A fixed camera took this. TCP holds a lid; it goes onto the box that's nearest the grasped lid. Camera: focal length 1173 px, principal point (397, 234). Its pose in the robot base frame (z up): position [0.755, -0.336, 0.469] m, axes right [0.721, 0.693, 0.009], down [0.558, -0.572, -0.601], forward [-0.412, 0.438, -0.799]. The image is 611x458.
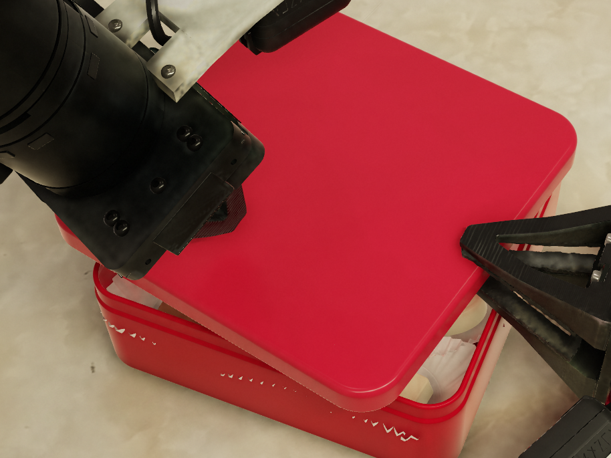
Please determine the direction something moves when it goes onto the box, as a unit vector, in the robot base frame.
[0.00, 0.00, -1.00]

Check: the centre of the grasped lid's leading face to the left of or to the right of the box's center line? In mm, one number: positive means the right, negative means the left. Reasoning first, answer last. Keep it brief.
Bottom at (323, 186), box at (340, 200)
Gap along the axis ≈ 8.5 mm
Pushed straight on, it lands at (323, 198)
Its miss has a component of 16.2 px to the left
Scale that way ≈ 2.09 px/mm
Offset = 16.2 / 2.09 = 7.8 mm
So: -7.8

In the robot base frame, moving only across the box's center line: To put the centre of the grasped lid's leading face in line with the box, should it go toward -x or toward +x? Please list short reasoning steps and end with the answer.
Move to the right ≈ 7.8 mm, along [0.66, 0.75, 0.00]
Move away from the viewer ≈ -2.0 mm, along [-0.75, 0.66, 0.00]
x: 7.8 × 0.66 + -2.0 × -0.75 = 6.6 mm
So: +x

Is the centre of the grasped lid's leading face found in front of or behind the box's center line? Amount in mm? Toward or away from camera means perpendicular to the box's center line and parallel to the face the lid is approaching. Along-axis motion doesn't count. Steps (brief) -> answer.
Bottom at (323, 186), box at (340, 200)
Gap along the axis ≈ 8.5 mm
Pushed straight on, it lands at (323, 198)
Its miss has a component of 3.3 px away from the viewer
Scale that way ≈ 1.63 px/mm
Offset = 3.3 / 1.63 = 2.0 mm
So: behind, 2.0 mm

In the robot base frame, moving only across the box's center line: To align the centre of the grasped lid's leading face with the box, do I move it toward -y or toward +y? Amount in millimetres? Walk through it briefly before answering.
Move to the right ≈ 7.8 mm, along [0.66, 0.75, 0.00]
Move away from the viewer ≈ -2.0 mm, along [-0.75, 0.66, 0.00]
y: 7.8 × 0.75 + -2.0 × 0.66 = 4.5 mm
So: +y, 4.5 mm

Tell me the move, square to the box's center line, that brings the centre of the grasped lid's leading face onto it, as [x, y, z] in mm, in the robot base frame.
[6.7, 4.5, 0.0]

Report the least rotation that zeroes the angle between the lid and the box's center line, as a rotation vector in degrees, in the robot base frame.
[0, 1, 0]

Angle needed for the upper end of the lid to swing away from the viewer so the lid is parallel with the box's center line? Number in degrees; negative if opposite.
-1

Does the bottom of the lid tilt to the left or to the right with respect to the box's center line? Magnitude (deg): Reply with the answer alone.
right, 1 deg

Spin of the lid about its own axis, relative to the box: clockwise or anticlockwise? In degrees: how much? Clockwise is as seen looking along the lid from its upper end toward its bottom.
clockwise, 12 deg

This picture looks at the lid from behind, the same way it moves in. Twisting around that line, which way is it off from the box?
Clockwise.

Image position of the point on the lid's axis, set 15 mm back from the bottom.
(321, 166)

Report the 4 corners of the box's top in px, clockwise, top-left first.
(252, 29), (575, 123), (452, 420), (77, 286)

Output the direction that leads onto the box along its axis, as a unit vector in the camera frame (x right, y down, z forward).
[-0.01, 0.60, 0.80]

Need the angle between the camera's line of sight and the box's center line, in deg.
39 deg

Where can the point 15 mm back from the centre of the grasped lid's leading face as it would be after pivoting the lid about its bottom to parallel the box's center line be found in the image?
(321, 166)
